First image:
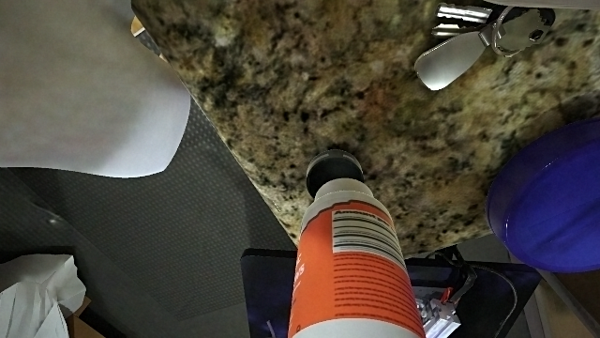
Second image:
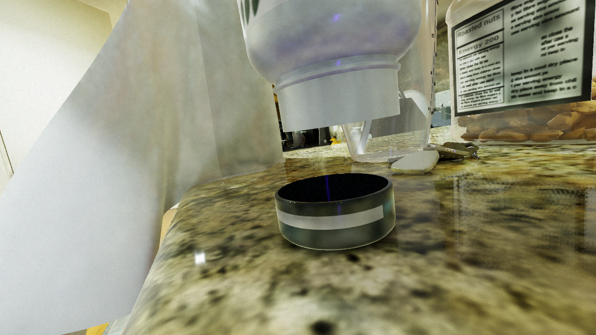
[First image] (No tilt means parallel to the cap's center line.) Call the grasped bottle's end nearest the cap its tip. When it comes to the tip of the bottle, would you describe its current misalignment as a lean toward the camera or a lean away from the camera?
Toward
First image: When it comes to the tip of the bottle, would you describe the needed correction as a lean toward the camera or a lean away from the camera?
Away
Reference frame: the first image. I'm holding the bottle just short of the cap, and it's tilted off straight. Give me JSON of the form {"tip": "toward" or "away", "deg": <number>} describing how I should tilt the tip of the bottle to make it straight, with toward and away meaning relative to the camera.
{"tip": "away", "deg": 3}
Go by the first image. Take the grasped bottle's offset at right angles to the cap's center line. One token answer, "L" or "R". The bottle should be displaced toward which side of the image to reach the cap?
L
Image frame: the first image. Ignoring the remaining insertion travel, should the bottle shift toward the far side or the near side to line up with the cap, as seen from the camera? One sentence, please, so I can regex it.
It should shift toward the near side.
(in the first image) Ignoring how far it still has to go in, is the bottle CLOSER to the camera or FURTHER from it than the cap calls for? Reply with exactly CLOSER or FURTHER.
FURTHER
